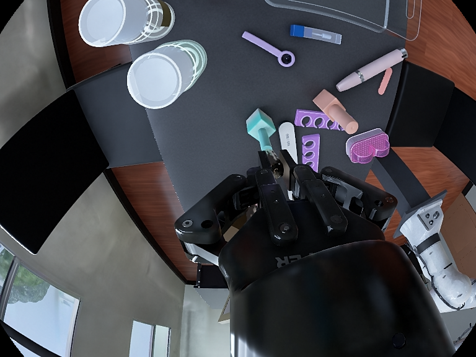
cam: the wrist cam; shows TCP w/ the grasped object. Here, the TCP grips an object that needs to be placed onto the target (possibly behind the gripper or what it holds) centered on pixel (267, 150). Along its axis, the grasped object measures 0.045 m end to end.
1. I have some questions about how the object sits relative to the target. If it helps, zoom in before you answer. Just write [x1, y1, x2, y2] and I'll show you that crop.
[230, 130, 330, 230]
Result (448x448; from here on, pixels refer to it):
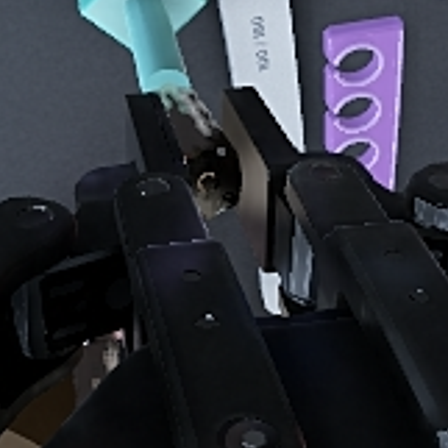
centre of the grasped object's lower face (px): (171, 114)
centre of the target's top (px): (166, 89)
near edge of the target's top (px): (161, 70)
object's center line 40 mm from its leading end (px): (204, 174)
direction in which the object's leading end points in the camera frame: [-0.01, -0.40, 0.92]
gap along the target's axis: 10.1 mm
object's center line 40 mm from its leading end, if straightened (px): (199, 232)
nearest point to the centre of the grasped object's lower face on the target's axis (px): (172, 114)
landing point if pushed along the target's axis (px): (164, 89)
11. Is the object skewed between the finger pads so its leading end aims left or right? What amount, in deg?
0°
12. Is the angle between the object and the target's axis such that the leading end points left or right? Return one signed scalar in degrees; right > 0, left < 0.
-5
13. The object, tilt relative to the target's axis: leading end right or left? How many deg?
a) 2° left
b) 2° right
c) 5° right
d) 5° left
d
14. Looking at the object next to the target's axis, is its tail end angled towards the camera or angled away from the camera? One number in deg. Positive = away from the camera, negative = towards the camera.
-19
